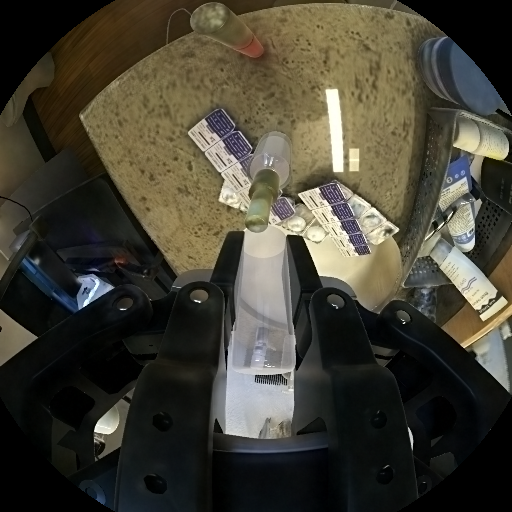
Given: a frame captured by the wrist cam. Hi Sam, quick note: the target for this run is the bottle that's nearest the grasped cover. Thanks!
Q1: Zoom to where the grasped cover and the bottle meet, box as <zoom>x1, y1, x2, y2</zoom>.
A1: <zoom>180, 180, 340, 340</zoom>
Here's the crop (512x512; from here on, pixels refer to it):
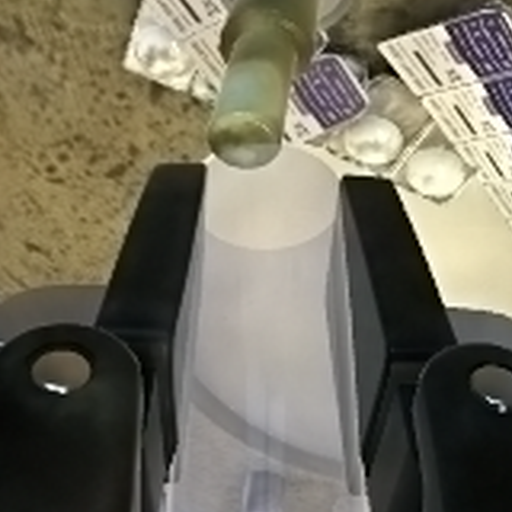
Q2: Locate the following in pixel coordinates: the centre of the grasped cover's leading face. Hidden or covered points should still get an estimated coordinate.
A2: x=266, y=200
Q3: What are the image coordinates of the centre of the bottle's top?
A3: x=242, y=144
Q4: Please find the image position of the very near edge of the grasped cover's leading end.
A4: x=280, y=143
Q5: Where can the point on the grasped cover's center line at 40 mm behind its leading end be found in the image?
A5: x=266, y=478
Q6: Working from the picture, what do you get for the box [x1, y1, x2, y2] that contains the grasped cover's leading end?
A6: [190, 143, 342, 249]
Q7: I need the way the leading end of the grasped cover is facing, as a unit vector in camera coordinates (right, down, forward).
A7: [0.02, -0.76, 0.65]
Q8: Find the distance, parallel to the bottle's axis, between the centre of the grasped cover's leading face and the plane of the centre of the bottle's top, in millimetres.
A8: 14.0 mm
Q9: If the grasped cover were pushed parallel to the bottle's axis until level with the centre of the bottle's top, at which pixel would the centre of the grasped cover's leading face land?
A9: x=278, y=137
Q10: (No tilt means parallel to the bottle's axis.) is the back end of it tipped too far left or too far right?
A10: right
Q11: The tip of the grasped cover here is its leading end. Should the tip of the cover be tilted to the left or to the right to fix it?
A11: The tip should be tilted to the right.
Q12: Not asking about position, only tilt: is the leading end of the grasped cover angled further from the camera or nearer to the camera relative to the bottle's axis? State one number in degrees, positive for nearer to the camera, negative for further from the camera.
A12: -1
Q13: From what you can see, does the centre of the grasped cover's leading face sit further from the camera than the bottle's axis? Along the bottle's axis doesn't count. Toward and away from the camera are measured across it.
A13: no
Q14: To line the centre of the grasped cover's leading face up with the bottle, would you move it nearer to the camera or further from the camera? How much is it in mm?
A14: further, 3.2 mm
